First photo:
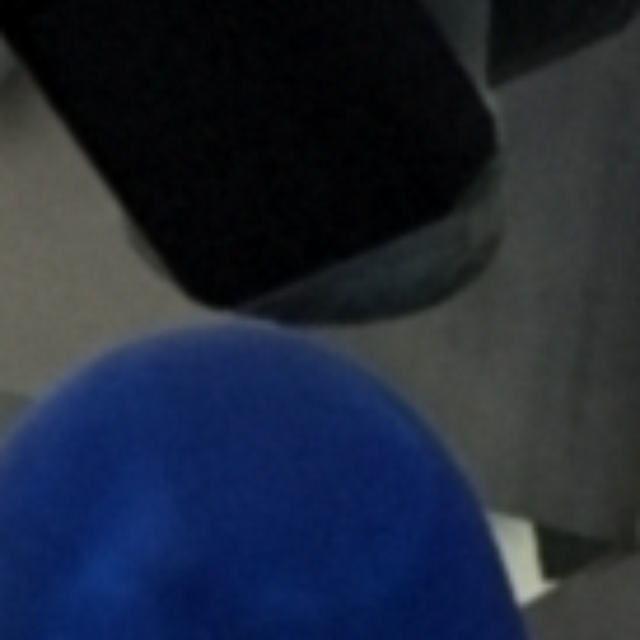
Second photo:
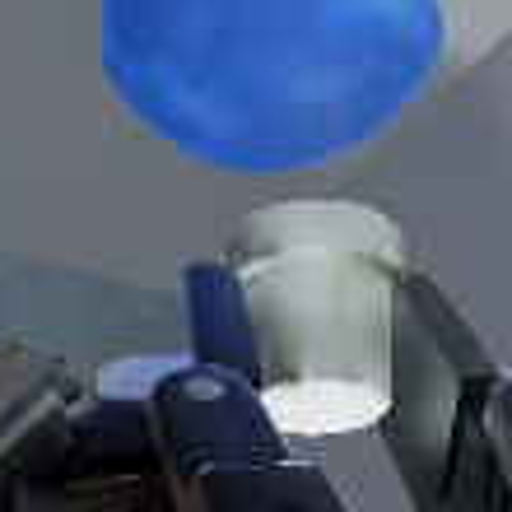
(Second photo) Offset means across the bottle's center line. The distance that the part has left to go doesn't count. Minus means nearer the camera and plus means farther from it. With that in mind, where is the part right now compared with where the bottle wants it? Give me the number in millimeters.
+3.8 mm
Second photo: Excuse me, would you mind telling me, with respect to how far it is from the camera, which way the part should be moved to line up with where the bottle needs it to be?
Nearer the camera
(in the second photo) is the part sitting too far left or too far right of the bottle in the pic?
too far right
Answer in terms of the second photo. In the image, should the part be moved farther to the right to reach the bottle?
No
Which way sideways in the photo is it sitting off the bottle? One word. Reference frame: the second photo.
right
